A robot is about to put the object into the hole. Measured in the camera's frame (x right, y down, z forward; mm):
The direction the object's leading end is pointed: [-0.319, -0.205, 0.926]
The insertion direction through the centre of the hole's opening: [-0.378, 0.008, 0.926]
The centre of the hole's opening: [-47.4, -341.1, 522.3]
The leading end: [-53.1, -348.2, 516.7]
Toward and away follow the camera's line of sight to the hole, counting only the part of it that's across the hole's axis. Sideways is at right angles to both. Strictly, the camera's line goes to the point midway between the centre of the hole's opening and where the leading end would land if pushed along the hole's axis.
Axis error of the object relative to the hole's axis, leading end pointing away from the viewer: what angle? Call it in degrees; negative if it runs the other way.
+12.5
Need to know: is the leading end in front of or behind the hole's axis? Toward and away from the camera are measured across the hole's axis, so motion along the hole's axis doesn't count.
behind
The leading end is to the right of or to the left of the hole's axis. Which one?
left
